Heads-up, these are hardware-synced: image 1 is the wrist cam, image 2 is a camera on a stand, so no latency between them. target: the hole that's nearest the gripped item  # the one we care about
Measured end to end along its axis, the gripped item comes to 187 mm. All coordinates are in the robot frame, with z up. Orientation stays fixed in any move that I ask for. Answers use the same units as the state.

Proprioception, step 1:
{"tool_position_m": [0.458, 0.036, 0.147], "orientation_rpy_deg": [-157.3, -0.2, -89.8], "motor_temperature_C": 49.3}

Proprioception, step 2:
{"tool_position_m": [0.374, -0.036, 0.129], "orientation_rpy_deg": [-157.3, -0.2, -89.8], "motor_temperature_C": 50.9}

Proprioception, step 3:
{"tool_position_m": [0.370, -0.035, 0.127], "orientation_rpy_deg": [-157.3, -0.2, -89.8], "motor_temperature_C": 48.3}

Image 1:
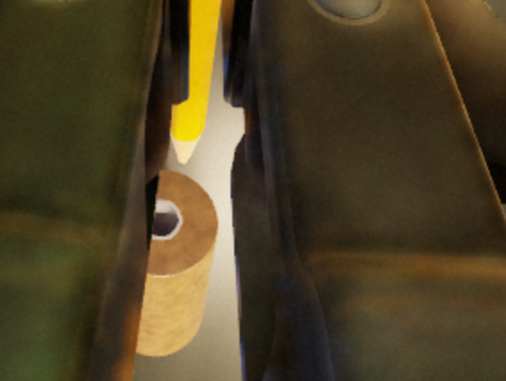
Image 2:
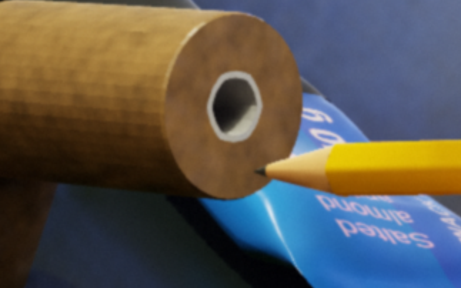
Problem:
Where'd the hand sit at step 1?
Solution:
[0.458, 0.036, 0.147]
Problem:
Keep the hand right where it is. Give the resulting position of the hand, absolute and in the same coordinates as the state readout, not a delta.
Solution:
[0.370, -0.035, 0.127]
